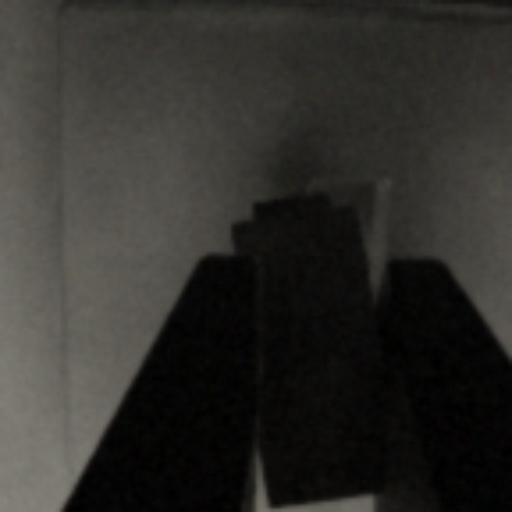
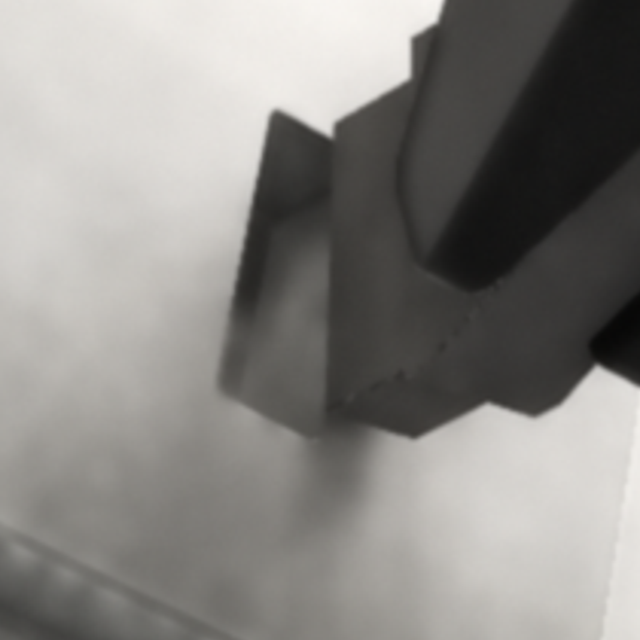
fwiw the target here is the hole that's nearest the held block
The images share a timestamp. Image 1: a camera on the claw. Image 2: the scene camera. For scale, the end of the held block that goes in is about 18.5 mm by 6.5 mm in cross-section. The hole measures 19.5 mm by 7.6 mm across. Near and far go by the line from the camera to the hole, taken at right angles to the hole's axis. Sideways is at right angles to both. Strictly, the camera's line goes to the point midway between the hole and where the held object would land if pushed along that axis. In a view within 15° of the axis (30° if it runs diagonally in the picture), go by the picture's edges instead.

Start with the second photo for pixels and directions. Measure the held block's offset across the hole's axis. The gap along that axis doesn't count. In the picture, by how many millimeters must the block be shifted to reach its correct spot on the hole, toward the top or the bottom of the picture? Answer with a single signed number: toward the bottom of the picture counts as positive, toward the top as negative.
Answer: -2.6 mm
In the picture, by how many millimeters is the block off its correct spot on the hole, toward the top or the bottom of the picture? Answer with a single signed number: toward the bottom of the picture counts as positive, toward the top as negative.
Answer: +2.6 mm
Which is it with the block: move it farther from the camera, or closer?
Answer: Move it closer to the camera, 2.6 mm.
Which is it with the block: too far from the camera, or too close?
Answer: Too far from the camera, 2.6 mm.
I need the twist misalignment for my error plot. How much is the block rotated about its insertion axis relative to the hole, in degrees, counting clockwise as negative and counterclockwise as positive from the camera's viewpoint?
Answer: 10°
